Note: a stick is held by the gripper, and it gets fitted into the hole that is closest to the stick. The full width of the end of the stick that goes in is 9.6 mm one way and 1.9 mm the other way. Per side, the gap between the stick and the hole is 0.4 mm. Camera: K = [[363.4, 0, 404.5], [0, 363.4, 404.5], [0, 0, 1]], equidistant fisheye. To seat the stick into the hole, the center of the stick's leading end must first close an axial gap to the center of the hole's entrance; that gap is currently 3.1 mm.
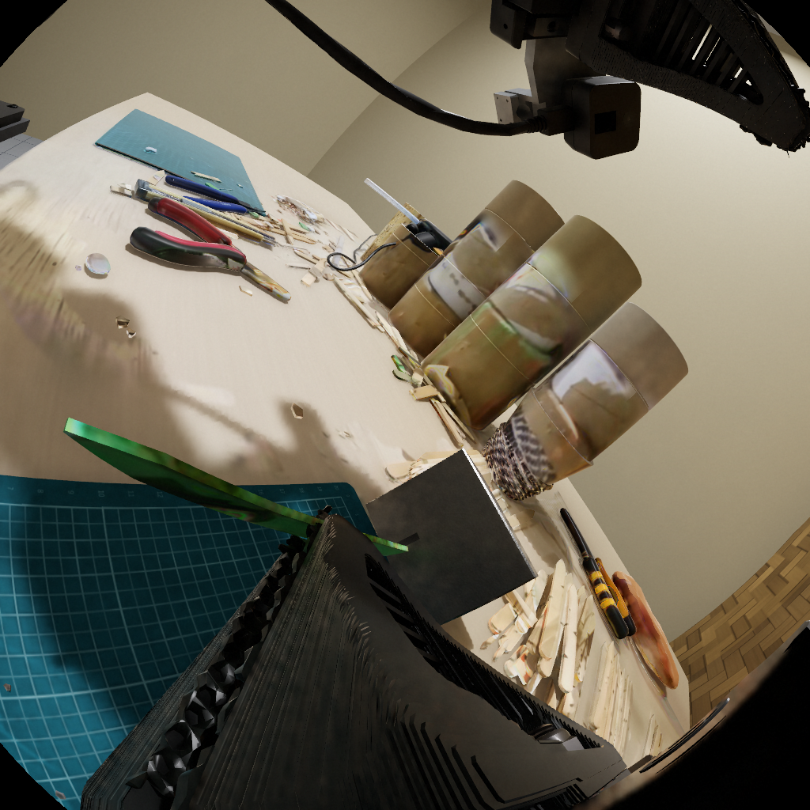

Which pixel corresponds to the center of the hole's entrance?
[406, 541]
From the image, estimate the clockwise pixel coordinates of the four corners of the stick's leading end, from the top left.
[384, 551], [408, 546], [409, 551], [385, 556]
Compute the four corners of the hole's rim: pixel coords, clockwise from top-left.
[393, 544], [416, 532], [419, 538], [395, 551]
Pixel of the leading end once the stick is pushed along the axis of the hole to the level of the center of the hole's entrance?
[400, 552]
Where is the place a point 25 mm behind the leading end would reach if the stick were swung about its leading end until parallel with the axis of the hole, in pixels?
[365, 545]
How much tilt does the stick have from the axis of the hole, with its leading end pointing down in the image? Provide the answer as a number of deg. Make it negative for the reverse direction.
+1.1
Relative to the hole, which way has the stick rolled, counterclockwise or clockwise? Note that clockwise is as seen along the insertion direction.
clockwise
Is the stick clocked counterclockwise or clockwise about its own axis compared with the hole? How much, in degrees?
15.0° clockwise
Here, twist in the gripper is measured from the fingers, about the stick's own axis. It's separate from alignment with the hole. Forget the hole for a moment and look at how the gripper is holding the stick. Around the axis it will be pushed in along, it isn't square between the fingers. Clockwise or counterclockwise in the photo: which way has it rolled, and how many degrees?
clockwise, 24.0 degrees
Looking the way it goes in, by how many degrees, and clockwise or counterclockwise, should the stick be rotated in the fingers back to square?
It should be rotated 24.0° counterclockwise back to square.
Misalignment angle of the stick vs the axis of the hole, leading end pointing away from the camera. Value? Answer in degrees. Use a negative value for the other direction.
+0.5
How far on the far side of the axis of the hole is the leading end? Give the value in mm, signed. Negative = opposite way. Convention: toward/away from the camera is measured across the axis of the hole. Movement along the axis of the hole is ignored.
+1.4
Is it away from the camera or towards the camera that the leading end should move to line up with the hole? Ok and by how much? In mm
1.4 mm towards
